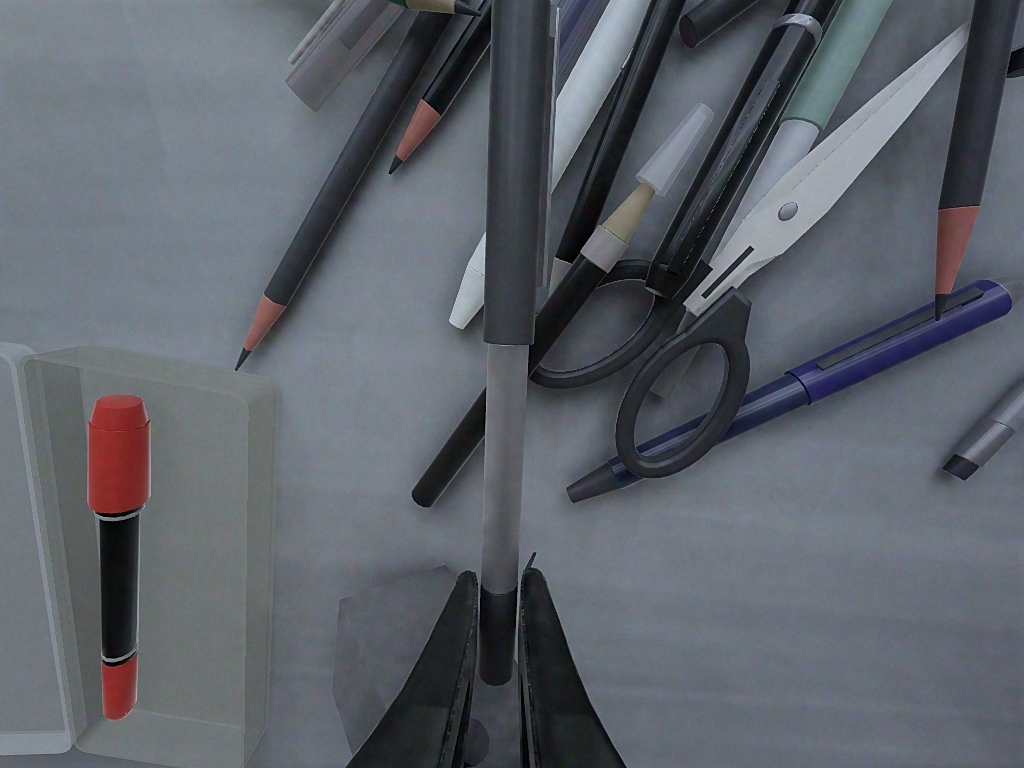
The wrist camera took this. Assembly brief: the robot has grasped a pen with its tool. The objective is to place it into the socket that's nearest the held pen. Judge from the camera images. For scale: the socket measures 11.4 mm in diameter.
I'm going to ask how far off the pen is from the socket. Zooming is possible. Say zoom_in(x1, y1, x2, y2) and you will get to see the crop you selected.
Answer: zoom_in(370, 478, 660, 768)
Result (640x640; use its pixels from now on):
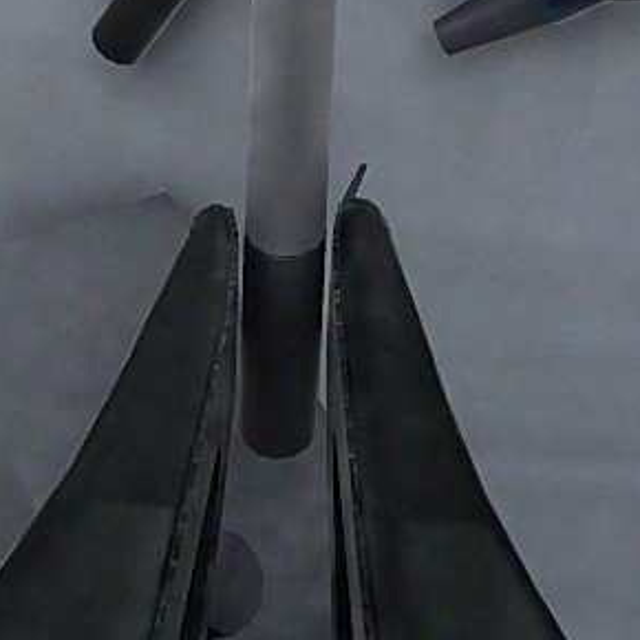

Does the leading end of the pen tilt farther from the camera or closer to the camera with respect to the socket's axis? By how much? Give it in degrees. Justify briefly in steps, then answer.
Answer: If it were straight, the pen would be seen about 40° from end-on
It's seen about 44° from end-on
Its rear end leans 44 - 40 = 4° farther from the camera, so its leading end points closer to the camera
=> closer, 4 degrees

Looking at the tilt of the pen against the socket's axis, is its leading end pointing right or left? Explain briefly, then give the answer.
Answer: Leading end at (278, 425)
30 mm back along its center line: (287, 173)
If it were straight, that would be at (329, 194)
The difference has a component of 44.9 px left
At about 10.06 px/mm, that's 44.9 / 10.06 = 4.5 mm
Its rear end leans asin(4.5 / 30) = 9° that way, so its leading end points right
=> right

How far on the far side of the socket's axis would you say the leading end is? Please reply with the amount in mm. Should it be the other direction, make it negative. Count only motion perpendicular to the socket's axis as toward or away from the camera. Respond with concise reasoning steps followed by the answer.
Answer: Leading end at (278, 425), socket at (213, 580)
Gap along the axis ≈ 20.7 mm
Pushed straight in, it lands at (247, 563)
Its miss has a component of 26.1 px farther from the camera
Scale that way ≈ 9.59 px/mm
Offset = 26.1 / 9.59 = 2.7 mm
=> 2.7
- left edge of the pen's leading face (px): (238, 419)
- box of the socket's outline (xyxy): [162, 527, 263, 639]
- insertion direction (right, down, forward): [-0.18, 0.94, 0.28]
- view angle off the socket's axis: 34 degrees
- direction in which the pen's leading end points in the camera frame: [-0.04, 0.98, 0.20]
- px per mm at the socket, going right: 9.1
